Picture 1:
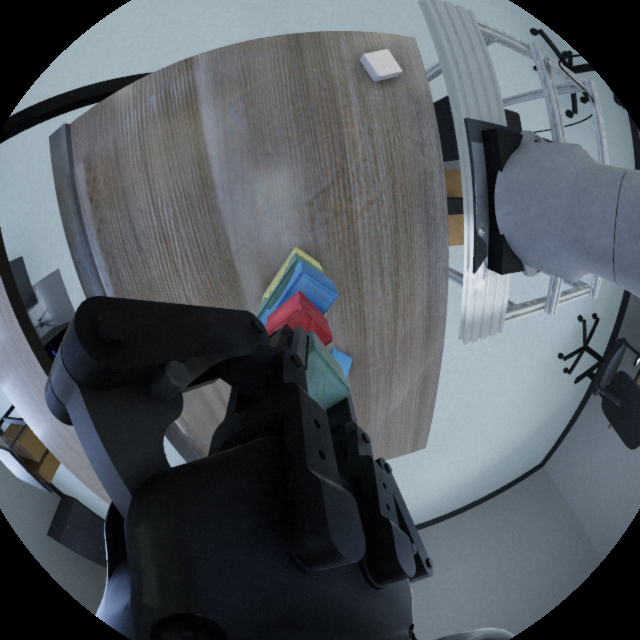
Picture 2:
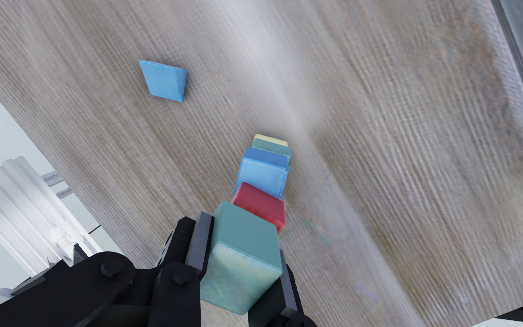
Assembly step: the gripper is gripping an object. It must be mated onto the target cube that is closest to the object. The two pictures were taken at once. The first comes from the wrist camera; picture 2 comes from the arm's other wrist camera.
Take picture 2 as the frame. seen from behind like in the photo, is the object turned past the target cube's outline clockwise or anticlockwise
clockwise
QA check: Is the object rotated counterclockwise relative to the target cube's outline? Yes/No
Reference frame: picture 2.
No
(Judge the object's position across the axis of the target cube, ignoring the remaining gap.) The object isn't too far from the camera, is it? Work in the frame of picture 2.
No, it isn't.
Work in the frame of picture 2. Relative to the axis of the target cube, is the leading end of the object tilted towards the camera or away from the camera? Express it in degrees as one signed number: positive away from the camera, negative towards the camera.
-9
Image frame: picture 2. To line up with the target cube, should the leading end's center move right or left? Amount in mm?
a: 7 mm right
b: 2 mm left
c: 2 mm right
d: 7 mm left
a
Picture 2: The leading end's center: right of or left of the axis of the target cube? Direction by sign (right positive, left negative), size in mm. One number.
-7
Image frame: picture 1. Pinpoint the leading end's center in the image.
(305, 364)
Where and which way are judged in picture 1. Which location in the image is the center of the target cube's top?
(299, 340)
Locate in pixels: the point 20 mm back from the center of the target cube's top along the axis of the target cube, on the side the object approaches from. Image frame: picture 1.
(300, 360)
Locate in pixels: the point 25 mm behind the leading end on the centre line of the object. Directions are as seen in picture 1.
(307, 386)
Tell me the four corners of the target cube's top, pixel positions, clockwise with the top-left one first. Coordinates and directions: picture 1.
(263, 339), (301, 307), (334, 341), (296, 368)
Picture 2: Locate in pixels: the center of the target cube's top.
(248, 233)
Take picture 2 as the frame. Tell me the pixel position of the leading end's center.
(234, 234)
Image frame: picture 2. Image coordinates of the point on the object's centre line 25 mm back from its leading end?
(230, 275)
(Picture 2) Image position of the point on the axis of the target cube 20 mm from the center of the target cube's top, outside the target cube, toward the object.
(243, 255)
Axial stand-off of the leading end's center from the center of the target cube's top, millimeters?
13 mm
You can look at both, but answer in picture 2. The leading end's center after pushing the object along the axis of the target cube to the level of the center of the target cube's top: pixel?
(238, 221)
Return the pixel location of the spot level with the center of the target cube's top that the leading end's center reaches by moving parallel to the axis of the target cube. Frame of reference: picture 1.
(303, 351)
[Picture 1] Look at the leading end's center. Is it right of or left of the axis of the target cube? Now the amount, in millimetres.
right, 2 mm
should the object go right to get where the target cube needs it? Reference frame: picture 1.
no
